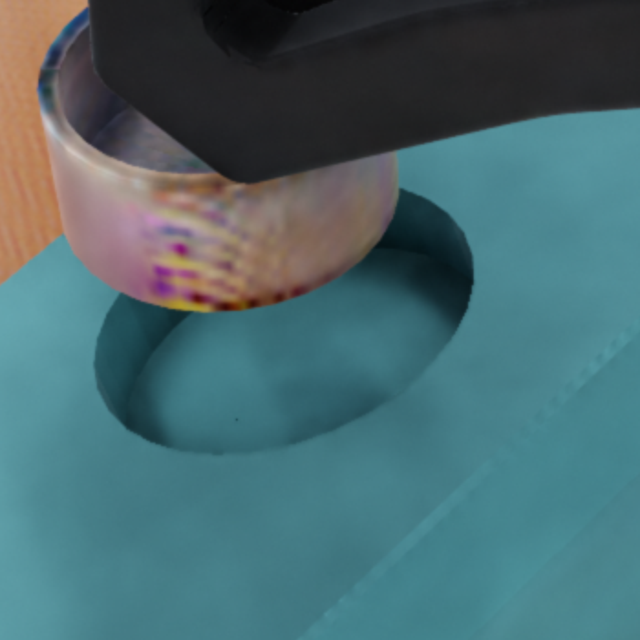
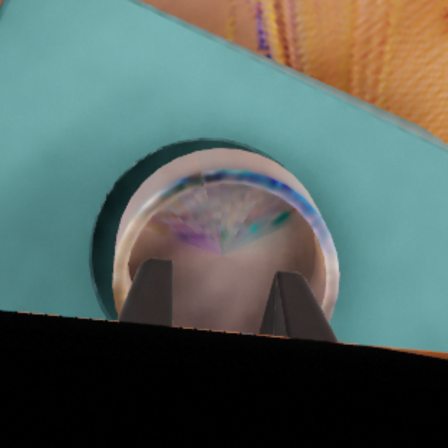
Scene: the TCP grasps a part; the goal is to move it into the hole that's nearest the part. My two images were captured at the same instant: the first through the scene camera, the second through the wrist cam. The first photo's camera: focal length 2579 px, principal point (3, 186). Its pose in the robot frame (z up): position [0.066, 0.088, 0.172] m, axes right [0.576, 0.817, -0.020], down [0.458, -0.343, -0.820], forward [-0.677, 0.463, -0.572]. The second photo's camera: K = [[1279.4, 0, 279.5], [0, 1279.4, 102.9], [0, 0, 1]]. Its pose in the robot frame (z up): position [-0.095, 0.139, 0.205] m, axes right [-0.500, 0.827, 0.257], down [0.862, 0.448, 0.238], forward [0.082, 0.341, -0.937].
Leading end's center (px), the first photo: (228, 191)
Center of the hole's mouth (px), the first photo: (279, 311)
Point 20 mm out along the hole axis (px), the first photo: (198, 120)
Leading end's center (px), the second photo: (221, 251)
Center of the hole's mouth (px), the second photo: (207, 254)
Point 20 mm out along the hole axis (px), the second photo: (213, 262)
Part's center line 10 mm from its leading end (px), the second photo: (225, 274)
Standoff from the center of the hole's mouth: 11.6 mm
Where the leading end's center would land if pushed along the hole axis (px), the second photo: (217, 247)
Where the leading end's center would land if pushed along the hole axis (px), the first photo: (274, 299)
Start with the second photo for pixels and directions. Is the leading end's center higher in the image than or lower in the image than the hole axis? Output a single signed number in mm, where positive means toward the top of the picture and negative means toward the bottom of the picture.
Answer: 1.0
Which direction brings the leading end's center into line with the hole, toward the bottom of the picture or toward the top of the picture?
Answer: Down
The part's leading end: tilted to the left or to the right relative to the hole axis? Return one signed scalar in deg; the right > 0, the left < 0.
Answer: 0
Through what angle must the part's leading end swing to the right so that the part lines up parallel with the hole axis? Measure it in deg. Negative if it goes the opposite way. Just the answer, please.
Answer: 0
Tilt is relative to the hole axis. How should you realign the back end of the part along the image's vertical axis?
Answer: Tilt it up
